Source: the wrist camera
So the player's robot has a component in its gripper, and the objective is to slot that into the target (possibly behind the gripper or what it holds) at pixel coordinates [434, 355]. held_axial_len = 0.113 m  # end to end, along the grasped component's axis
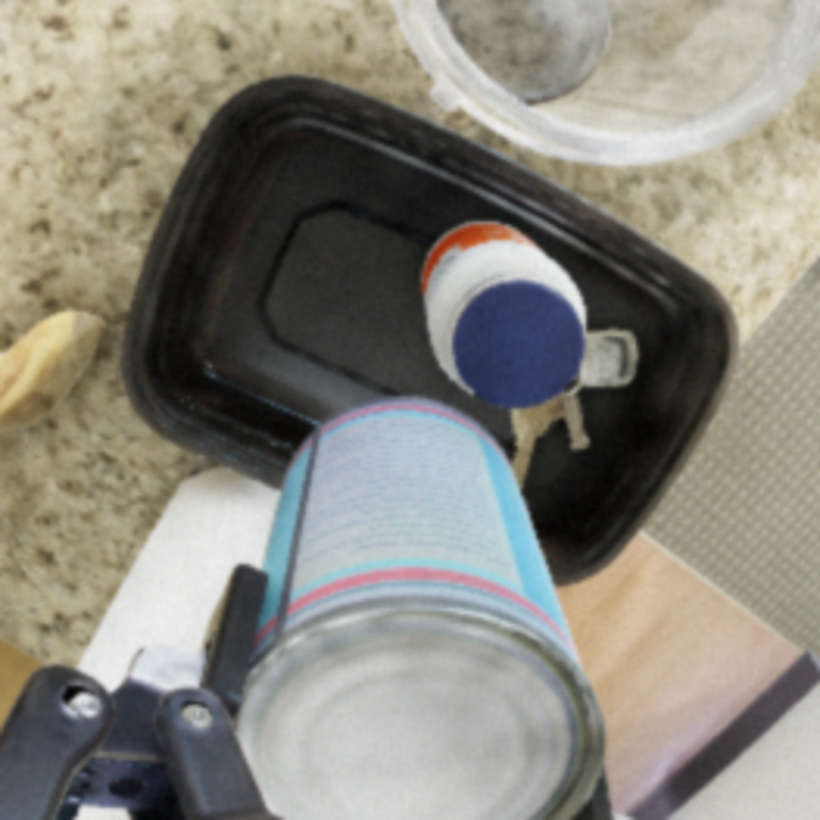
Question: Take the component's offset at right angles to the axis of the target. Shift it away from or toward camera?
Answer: Toward
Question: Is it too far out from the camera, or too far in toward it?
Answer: Too far out from the camera, 26.0 mm.
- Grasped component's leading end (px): [399, 506]
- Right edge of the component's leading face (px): [515, 495]
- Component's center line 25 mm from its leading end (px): [400, 545]
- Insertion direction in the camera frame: [-0.09, -0.51, 0.86]
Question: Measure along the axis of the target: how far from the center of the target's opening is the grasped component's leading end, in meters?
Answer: Can't tell exactly from this far: probably 0.0570 to 0.0880 m. A closer look would settle it.
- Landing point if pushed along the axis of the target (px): [397, 423]
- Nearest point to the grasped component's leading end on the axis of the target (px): [446, 422]
